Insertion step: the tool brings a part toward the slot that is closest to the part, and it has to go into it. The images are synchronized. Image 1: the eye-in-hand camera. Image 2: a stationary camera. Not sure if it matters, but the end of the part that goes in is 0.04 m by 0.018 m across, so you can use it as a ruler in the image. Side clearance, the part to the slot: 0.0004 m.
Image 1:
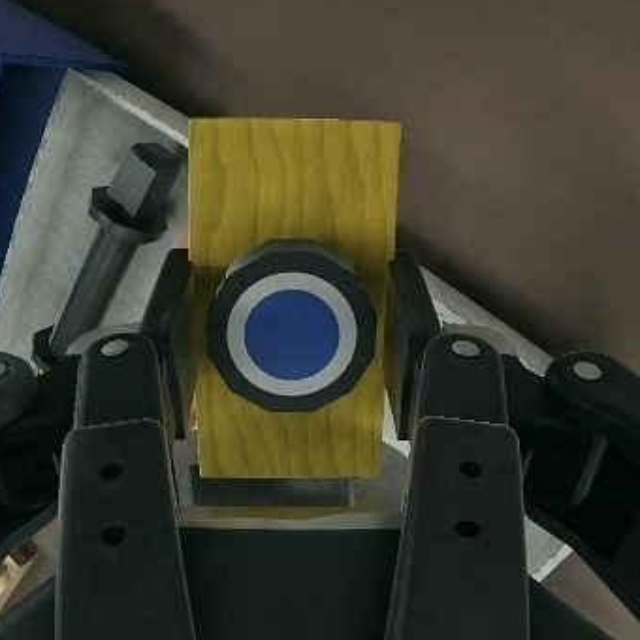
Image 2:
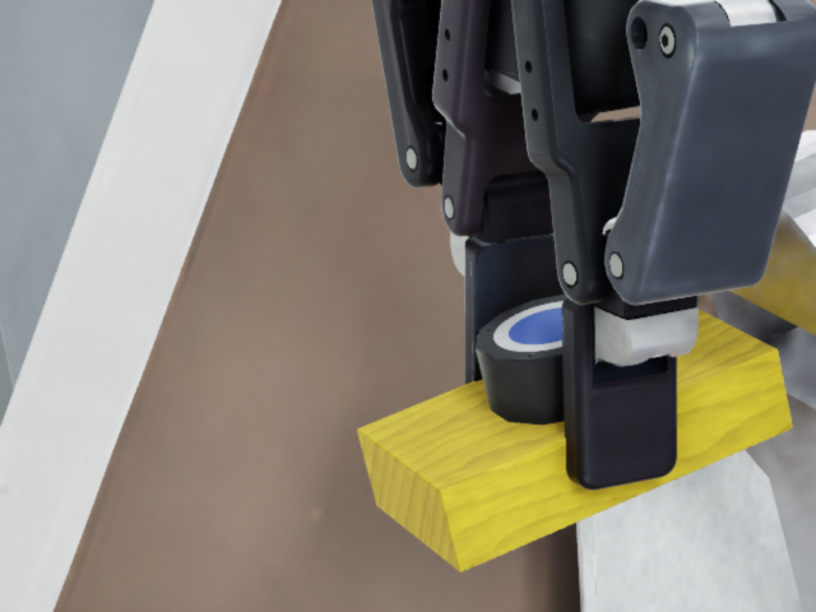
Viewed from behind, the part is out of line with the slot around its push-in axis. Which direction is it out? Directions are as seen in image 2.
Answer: Counterclockwise
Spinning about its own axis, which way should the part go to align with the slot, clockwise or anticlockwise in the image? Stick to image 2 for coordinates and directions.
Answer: It should go clockwise.
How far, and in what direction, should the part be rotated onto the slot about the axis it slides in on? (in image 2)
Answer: 3 degrees clockwise
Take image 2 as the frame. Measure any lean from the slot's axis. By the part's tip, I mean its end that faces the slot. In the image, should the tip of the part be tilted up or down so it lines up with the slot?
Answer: up
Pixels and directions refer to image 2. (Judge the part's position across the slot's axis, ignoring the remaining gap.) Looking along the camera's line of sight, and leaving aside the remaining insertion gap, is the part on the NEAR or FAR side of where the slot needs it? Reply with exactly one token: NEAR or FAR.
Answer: FAR
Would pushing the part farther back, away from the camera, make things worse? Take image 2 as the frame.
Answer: Yes
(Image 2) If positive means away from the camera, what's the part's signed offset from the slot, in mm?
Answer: +6 mm
